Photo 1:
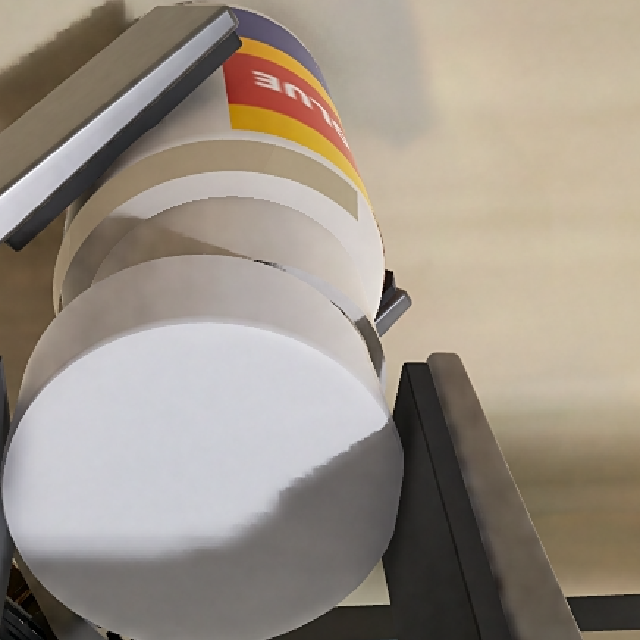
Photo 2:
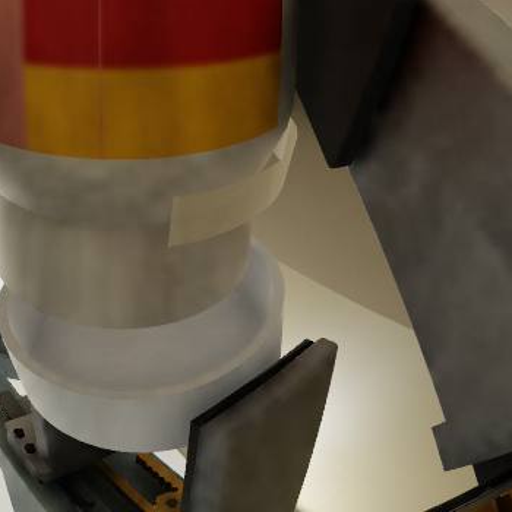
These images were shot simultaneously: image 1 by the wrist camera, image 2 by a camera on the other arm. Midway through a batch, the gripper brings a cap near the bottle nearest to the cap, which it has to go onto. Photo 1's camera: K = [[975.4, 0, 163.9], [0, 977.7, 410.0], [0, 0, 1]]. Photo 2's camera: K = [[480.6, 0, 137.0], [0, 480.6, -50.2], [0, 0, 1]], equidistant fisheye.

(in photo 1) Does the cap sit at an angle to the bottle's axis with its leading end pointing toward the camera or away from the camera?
Away
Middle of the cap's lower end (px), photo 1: (198, 422)
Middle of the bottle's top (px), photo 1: (231, 394)
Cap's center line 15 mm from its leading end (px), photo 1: (201, 482)
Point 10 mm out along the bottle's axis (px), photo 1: (235, 438)
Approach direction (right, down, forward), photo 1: [0.00, -0.63, 0.77]
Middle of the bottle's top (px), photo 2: (121, 248)
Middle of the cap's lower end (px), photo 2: (138, 288)
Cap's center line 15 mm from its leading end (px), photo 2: (146, 338)
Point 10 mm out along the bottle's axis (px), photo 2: (122, 288)
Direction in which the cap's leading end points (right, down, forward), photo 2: [-0.11, -0.99, -0.04]
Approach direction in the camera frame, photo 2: [0.00, -1.00, 0.04]
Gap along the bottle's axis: 0.007 m
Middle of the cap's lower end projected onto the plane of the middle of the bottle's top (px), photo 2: (138, 260)
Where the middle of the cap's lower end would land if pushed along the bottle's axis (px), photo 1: (197, 394)
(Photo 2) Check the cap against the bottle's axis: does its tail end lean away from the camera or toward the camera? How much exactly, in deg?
Away, 5 degrees
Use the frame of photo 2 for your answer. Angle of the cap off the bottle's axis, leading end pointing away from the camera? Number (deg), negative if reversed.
-5
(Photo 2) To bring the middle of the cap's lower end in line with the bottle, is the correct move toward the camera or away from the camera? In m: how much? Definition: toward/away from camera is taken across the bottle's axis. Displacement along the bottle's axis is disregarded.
Away, 0.004 m
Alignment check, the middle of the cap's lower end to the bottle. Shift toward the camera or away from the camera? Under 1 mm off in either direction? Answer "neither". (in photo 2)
Away
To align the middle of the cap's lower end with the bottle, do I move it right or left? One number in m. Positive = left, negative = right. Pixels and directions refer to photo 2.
0.003
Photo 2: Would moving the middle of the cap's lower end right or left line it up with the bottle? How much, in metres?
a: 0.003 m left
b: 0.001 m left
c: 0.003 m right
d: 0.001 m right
a
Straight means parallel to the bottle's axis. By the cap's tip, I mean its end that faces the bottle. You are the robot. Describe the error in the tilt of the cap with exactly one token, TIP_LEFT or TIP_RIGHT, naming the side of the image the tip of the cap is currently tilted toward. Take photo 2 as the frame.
TIP_LEFT
